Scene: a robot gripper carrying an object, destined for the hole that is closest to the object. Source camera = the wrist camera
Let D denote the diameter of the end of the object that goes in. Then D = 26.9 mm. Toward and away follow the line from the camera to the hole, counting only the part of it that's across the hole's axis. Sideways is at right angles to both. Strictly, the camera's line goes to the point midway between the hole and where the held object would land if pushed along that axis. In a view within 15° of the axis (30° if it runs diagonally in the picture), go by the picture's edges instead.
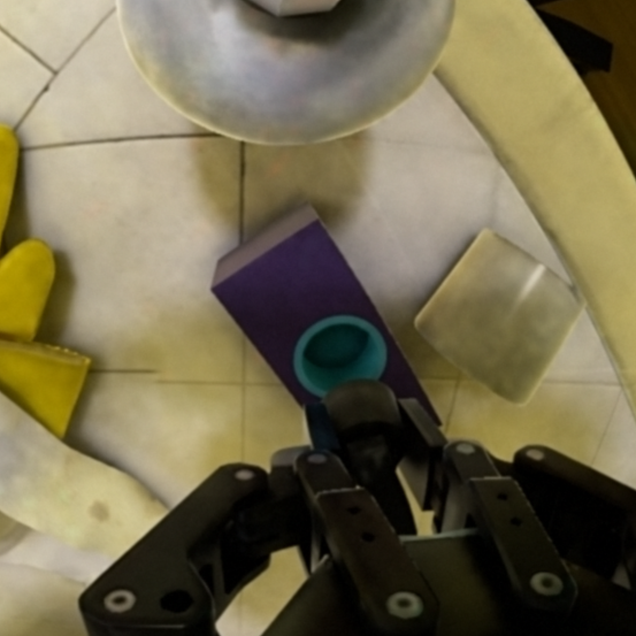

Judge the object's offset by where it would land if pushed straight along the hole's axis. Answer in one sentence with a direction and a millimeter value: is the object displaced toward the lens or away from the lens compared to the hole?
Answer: It is displaced 5 mm away from the lens.

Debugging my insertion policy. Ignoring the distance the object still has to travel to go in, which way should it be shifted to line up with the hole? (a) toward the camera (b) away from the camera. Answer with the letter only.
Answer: a

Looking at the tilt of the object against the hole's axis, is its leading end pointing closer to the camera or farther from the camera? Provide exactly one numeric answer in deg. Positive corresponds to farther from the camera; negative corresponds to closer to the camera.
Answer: -9

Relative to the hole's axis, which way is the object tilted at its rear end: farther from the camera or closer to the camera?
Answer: farther

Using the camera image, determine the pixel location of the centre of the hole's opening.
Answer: (340, 359)

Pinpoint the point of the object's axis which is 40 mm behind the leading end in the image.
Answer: (380, 500)

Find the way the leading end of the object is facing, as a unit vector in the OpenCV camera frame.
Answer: [-0.03, -0.65, 0.76]

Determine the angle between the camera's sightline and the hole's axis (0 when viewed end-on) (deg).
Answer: 28 deg

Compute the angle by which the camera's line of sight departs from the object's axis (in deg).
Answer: 42 deg

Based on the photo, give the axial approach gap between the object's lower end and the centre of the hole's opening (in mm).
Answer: 28 mm

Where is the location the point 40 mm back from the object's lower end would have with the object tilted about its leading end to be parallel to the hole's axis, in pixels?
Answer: (379, 485)

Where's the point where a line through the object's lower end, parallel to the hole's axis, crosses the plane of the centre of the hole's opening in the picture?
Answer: (344, 370)

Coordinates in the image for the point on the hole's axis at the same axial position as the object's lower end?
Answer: (352, 396)
